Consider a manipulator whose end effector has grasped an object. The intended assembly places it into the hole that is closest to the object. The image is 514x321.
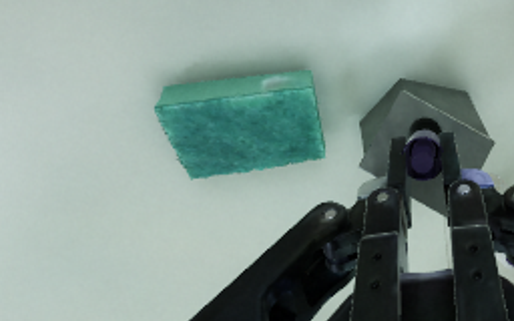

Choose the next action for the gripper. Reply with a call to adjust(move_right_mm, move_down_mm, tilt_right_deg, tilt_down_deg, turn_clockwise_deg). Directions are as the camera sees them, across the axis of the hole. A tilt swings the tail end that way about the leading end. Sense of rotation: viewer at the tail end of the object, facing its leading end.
adjust(-1.0, -2.0, 0, -7, 0)

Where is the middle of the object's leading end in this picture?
[424, 145]

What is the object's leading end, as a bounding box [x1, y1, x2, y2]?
[408, 129, 441, 161]

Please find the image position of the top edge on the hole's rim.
[425, 117]

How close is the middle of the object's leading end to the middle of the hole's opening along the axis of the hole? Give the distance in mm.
Hard to tell when looking along the axis: about 20 to 44 mm. A look from the side would help.

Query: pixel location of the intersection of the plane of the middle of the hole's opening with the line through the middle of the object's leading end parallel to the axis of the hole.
[426, 137]
